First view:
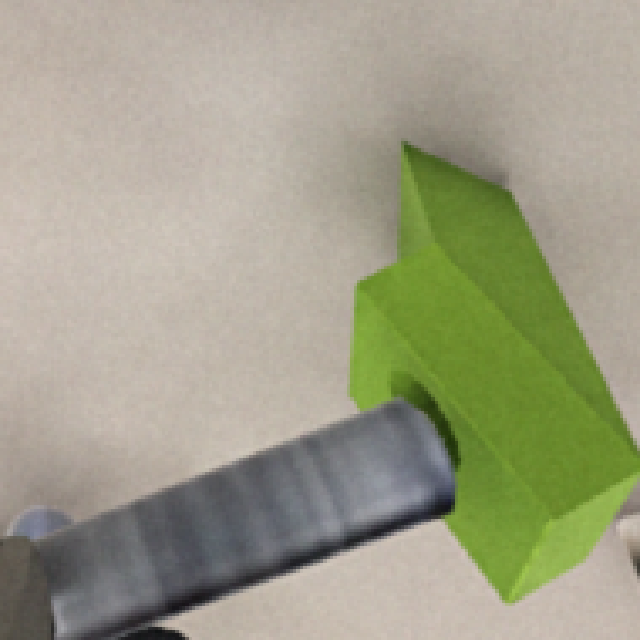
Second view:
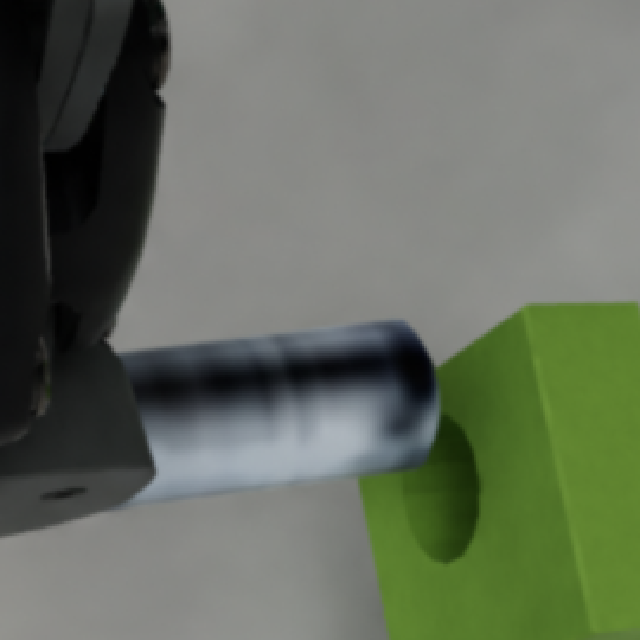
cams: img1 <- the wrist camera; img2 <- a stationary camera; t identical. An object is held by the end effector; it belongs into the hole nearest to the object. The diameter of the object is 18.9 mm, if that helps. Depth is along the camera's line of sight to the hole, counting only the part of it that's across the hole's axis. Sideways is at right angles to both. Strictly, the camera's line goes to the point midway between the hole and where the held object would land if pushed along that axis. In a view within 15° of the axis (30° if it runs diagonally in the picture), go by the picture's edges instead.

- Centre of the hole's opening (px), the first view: (422, 419)
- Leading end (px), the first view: (434, 450)
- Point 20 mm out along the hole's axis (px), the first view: (324, 473)
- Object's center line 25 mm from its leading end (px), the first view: (287, 506)
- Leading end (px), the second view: (418, 392)
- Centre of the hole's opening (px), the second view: (439, 488)
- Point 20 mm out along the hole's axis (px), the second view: (302, 498)
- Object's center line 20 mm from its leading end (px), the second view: (268, 411)
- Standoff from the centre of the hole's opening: 0.56 cm
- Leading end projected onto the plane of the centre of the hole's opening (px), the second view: (456, 390)
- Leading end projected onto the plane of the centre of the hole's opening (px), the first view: (463, 433)

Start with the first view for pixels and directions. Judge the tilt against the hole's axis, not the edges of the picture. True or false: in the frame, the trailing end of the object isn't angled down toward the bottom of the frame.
True

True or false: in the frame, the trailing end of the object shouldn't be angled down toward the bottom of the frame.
False

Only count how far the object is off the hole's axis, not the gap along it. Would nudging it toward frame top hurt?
No

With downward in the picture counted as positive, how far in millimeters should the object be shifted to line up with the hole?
-5.0 mm

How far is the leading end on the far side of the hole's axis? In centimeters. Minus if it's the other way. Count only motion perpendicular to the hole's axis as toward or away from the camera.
-1.26

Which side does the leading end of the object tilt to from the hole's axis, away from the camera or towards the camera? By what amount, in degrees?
4.4 degrees towards

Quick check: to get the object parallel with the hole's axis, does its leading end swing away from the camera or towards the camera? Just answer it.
Away

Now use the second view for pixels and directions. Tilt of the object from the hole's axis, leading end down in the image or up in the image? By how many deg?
4.0 degrees up

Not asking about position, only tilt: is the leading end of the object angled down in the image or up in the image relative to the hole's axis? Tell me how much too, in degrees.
4.0 degrees up

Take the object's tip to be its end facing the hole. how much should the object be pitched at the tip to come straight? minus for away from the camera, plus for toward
-7.8°
